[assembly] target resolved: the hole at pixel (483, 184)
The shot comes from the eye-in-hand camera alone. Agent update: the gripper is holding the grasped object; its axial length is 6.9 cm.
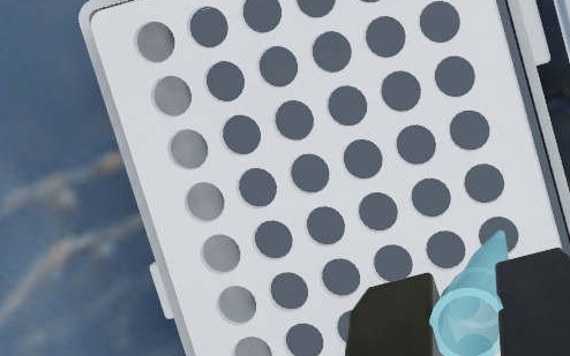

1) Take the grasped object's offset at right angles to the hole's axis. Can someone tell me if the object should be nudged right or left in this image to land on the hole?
It should be nudged left.
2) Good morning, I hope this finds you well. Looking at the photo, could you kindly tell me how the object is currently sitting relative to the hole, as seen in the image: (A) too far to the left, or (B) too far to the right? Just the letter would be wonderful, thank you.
B
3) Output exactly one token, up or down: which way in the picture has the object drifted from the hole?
down
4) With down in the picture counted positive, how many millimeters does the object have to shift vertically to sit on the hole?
-6.6 mm
